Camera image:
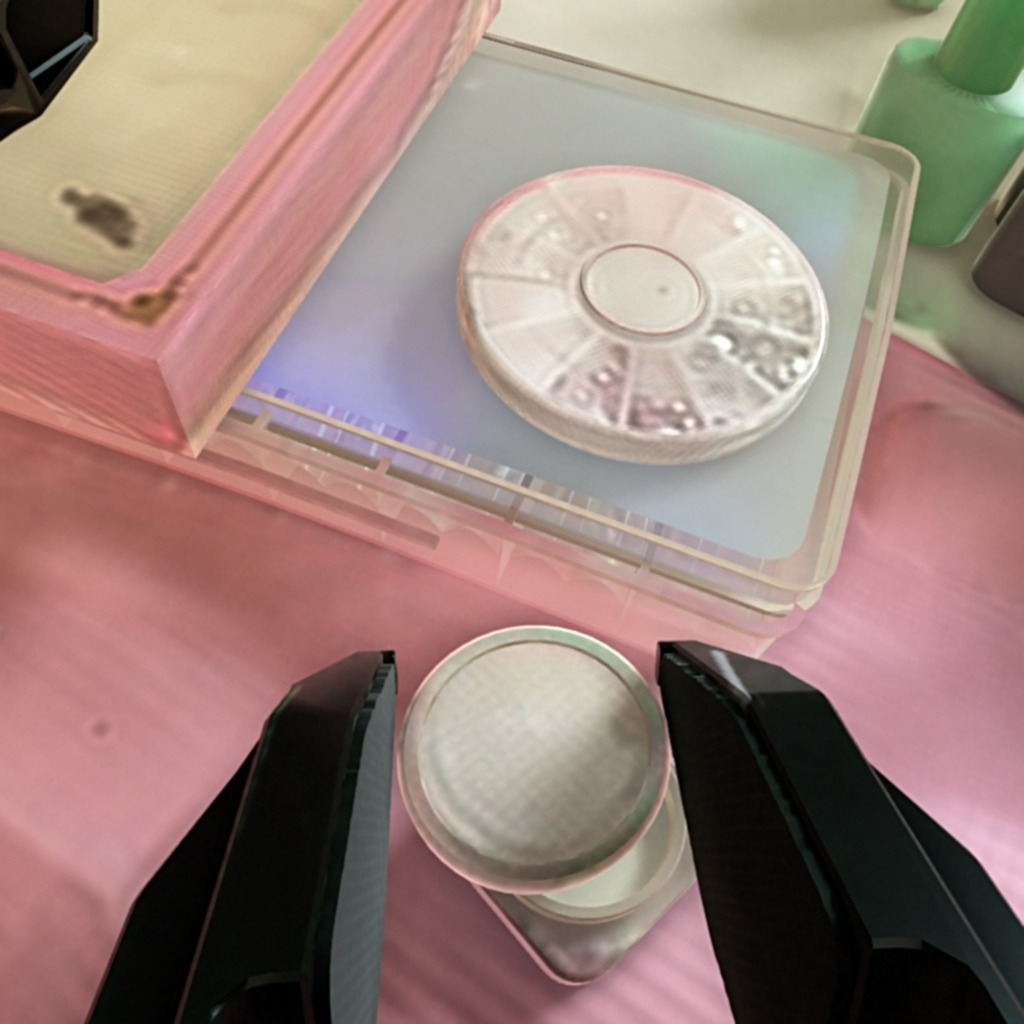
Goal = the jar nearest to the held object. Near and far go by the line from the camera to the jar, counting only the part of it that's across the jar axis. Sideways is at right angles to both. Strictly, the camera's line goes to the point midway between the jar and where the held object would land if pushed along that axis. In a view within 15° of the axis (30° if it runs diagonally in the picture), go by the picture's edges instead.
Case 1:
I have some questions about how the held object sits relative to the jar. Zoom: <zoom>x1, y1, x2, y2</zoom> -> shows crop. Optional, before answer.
<zoom>320, 530, 810, 1020</zoom>
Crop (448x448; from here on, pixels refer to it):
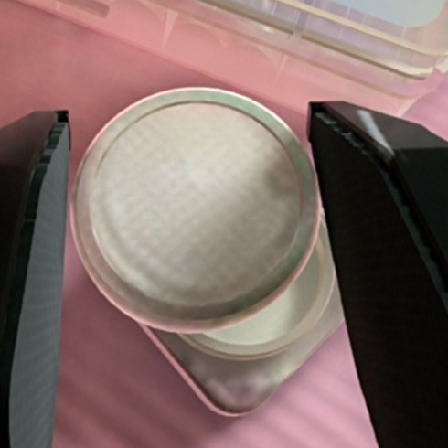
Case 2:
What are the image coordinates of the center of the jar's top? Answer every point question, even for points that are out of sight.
(244, 258)
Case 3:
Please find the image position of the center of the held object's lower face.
(194, 210)
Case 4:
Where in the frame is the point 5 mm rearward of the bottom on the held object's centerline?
(196, 200)
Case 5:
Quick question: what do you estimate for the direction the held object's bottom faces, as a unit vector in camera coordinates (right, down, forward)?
[-0.04, 0.51, 0.86]
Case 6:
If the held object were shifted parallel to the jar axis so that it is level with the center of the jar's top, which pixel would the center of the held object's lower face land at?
(187, 231)
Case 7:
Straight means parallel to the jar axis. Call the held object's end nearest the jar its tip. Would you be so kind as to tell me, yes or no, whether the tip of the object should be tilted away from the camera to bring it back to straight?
No
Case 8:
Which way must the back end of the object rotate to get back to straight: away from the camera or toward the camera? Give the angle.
Away from the camera, 2°
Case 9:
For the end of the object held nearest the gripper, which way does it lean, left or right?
left
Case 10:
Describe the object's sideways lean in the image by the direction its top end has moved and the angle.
Left, 2°
